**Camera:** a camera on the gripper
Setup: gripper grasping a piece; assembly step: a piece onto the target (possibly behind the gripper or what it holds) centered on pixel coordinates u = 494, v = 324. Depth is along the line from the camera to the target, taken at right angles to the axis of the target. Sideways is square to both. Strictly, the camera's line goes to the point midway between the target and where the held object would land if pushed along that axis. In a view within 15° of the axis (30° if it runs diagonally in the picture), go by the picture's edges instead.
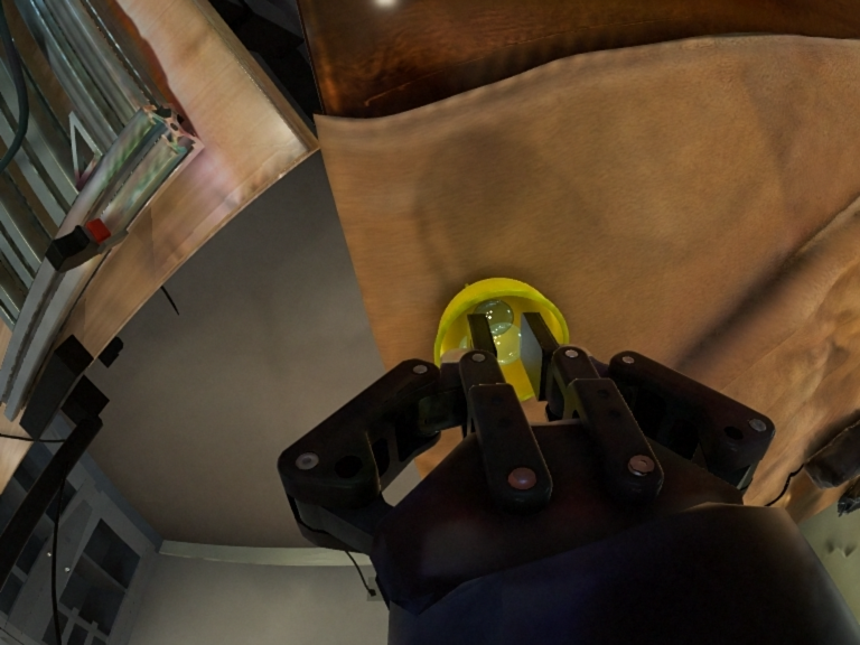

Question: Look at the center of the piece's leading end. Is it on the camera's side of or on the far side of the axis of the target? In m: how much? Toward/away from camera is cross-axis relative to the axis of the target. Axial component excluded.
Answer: camera's side, 0.0001 m
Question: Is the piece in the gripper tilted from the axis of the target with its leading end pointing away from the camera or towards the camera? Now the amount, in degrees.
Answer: away, 3 degrees
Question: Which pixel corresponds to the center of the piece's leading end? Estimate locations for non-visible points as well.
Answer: x=501, y=341
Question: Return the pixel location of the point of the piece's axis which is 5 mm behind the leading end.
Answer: x=502, y=346
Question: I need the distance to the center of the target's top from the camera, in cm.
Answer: 19.4 cm
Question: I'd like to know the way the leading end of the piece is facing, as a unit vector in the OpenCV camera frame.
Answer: [-0.01, -0.43, 0.90]
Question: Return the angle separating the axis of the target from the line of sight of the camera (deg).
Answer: 31 degrees
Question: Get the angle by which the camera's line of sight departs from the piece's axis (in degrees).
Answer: 30 degrees
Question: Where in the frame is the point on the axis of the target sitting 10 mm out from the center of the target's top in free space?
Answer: x=498, y=334
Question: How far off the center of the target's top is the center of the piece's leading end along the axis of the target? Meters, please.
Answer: 0.0159 m
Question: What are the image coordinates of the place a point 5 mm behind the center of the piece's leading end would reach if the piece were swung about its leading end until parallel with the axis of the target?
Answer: x=503, y=347
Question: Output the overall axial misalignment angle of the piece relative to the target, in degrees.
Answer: 3 degrees
